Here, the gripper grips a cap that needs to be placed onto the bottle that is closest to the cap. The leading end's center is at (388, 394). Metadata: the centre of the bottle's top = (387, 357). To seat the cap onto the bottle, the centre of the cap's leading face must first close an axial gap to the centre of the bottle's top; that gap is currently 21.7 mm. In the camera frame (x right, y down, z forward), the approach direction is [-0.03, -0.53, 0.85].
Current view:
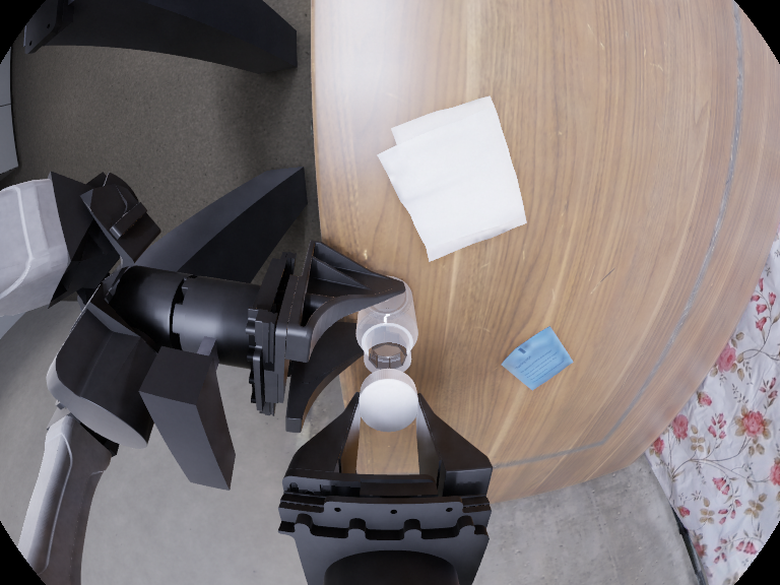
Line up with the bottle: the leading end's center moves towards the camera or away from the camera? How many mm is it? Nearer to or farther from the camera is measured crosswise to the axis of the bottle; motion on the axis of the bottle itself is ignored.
13 mm towards
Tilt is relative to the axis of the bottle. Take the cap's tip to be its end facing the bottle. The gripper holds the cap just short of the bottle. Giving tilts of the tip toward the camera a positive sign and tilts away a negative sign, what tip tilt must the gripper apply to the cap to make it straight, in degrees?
+26°
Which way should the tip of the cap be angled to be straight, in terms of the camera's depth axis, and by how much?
Toward the camera, 26°
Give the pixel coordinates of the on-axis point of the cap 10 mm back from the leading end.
(388, 401)
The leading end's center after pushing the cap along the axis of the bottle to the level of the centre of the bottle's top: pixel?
(387, 370)
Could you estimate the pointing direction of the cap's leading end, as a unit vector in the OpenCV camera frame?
[-0.01, -0.11, 0.99]
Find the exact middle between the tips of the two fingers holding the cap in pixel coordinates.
(390, 401)
